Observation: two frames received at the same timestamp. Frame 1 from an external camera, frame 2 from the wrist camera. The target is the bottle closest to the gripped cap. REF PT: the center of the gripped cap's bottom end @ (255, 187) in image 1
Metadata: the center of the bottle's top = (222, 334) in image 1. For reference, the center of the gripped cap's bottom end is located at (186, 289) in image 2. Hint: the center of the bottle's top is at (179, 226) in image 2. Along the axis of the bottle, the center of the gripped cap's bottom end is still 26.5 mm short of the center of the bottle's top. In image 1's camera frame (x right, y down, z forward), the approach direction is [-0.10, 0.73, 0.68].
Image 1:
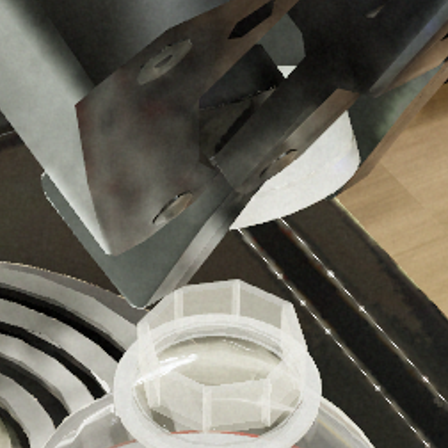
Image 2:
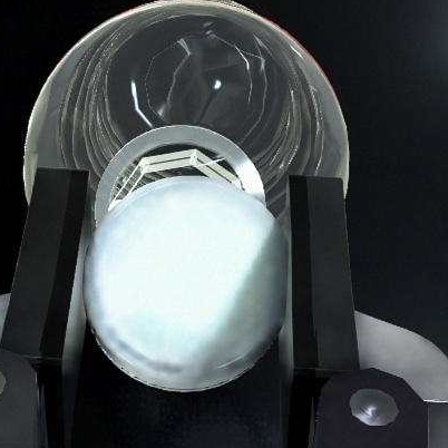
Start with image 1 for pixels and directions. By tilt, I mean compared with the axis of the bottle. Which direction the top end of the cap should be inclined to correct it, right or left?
It should be inclined to the right.
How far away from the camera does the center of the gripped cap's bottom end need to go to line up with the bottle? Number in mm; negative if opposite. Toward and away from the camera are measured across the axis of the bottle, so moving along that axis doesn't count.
0.3
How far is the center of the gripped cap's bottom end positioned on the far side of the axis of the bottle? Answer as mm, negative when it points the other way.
-0.3
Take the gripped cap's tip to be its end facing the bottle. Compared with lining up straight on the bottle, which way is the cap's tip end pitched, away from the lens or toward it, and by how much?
Toward the lens, 20°
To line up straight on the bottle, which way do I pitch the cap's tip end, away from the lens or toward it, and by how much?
Away from the lens, 20°
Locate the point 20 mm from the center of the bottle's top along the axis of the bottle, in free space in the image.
(225, 223)
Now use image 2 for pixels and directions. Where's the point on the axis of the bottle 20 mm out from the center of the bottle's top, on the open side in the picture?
(172, 257)
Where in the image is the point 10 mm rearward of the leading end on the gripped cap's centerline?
(186, 275)
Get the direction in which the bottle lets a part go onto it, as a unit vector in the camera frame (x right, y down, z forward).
[0.07, -0.17, 0.98]
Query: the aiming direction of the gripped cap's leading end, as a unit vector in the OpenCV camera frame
[0.03, 0.28, 0.96]
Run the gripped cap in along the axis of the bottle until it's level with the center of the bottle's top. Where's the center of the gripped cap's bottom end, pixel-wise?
(192, 243)
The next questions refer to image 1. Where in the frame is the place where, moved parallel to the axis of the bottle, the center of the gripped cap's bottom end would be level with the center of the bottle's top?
(249, 336)
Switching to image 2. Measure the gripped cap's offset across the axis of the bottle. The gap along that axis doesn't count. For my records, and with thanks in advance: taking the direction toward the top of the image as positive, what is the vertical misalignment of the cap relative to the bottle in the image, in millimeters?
-2.9 mm
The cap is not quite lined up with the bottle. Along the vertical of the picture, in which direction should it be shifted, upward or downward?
Upward
